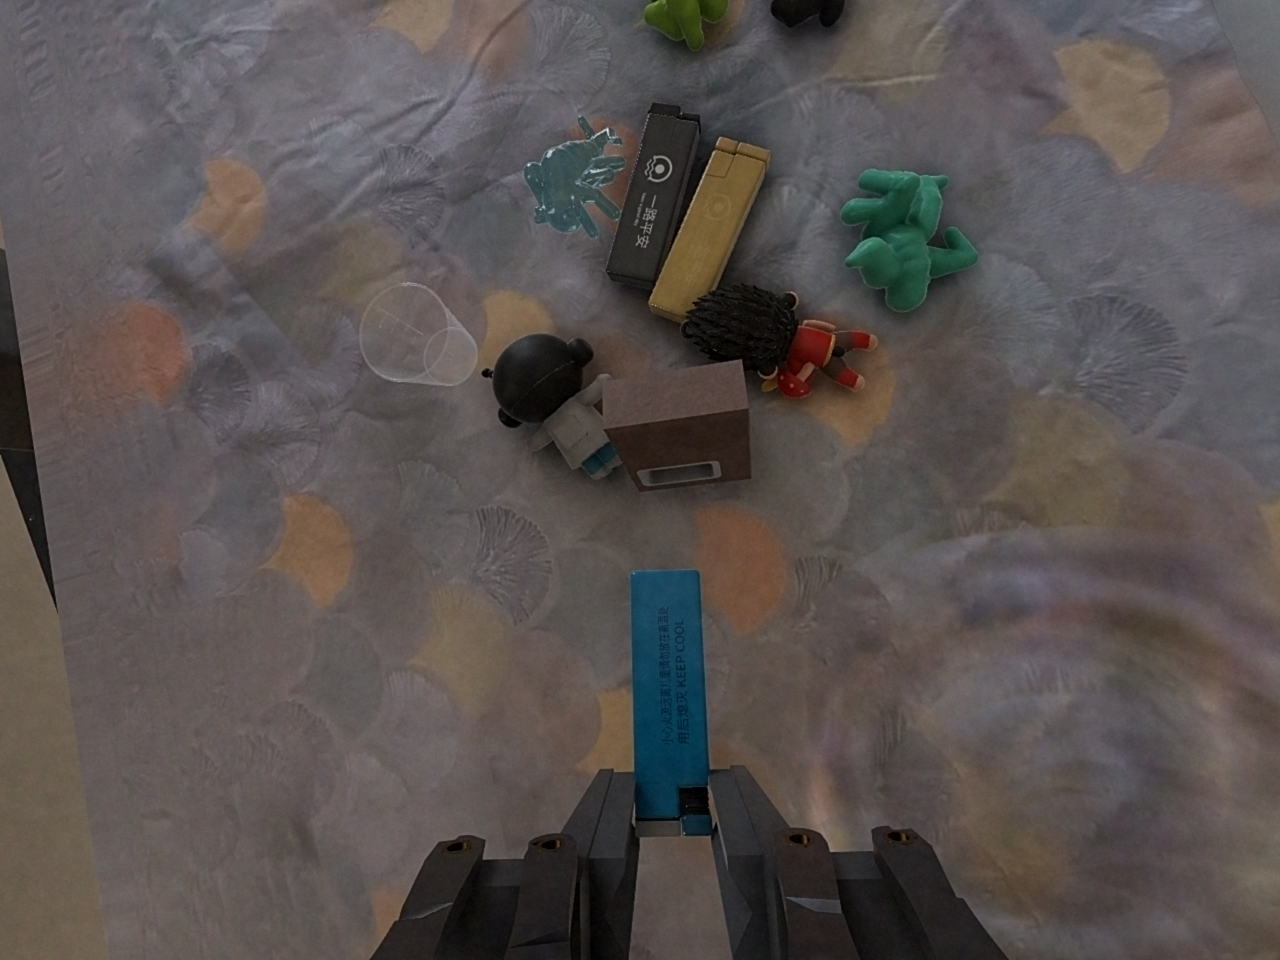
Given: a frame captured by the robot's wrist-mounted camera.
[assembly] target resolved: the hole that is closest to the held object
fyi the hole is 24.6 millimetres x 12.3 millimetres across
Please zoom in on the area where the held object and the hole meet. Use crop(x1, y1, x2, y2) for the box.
crop(380, 260, 890, 770)
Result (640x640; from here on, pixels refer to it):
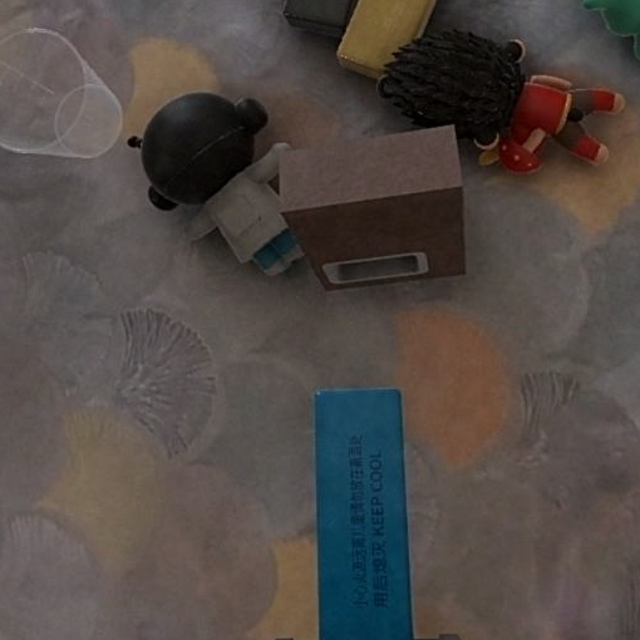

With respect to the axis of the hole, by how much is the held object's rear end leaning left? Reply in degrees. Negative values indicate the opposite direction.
2

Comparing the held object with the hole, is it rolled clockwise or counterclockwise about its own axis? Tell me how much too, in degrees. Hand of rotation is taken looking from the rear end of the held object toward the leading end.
Clockwise, 9 deg

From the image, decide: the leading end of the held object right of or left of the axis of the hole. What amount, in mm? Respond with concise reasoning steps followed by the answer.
Leading end at (357, 389), hole at (376, 268)
Gap along the axis ≈ 35.6 mm
Pushed straight in, it lands at (350, 270)
Its miss has a component of 25.8 px left
Scale that way ≈ 3.42 px/mm
Offset = 25.8 / 3.42 = 7.5 mm
Answer: Left, 7.5 mm

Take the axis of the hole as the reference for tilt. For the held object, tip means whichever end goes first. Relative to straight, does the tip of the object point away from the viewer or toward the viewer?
toward

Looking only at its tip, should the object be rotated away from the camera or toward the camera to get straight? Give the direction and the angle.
Away from the camera, 12°

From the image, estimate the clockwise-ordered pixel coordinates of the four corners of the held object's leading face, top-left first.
(313, 390), (401, 387), (398, 389), (315, 391)

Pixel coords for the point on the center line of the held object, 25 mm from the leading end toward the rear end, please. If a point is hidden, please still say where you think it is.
(360, 486)

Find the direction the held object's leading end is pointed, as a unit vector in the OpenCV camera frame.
[-0.03, -0.98, 0.21]

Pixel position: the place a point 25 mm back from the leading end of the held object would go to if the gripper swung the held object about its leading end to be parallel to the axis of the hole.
(362, 486)
